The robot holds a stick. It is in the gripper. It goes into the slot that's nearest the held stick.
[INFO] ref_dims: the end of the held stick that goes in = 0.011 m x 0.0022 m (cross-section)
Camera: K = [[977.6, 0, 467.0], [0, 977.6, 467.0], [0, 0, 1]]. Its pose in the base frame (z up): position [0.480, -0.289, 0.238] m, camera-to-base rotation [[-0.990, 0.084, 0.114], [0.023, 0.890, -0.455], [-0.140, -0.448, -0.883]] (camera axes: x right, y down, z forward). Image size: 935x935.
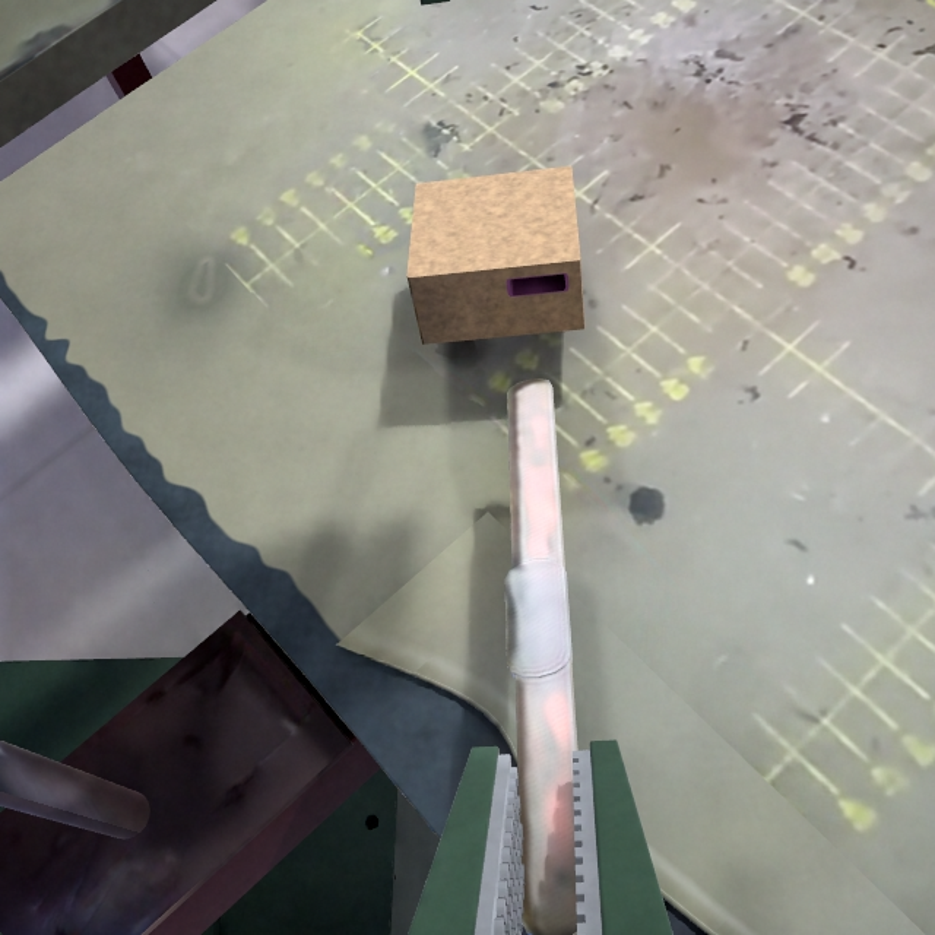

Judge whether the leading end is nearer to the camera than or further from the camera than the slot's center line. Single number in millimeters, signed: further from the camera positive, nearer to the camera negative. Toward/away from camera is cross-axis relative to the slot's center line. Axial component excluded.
10
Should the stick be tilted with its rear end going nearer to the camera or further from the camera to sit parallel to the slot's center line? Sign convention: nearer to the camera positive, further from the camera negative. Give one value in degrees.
2.6
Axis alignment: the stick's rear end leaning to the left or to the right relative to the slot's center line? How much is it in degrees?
Right, 0.6°
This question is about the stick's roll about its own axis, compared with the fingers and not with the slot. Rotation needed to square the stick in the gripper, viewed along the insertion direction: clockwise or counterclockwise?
Clockwise
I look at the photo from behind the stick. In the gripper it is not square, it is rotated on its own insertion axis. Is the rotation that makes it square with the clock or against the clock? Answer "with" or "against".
with
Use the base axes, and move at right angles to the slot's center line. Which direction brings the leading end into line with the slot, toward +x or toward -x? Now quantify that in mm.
-x, 4 mm
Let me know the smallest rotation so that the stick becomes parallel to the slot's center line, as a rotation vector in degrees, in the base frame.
[3, 0, 0]
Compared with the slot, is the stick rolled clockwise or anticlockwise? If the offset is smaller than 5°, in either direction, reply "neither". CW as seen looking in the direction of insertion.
Anticlockwise
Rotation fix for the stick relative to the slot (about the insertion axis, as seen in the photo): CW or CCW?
CW
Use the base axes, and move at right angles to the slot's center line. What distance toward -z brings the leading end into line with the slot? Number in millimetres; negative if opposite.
-9
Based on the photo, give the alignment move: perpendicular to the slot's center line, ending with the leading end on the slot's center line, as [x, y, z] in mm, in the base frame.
[-3.6, -2.4, 9.1]
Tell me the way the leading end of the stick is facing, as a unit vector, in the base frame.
[0.00, -0.98, -0.21]
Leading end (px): (529, 381)
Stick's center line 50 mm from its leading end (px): (537, 553)
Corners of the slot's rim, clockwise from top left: (509, 279), (564, 274), (566, 290), (511, 295)
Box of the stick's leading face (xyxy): [510, 375, 548, 388]
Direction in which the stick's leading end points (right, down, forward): [0.01, -0.77, 0.63]
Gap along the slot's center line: 25 mm
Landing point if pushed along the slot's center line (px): (527, 315)
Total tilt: 2.7°
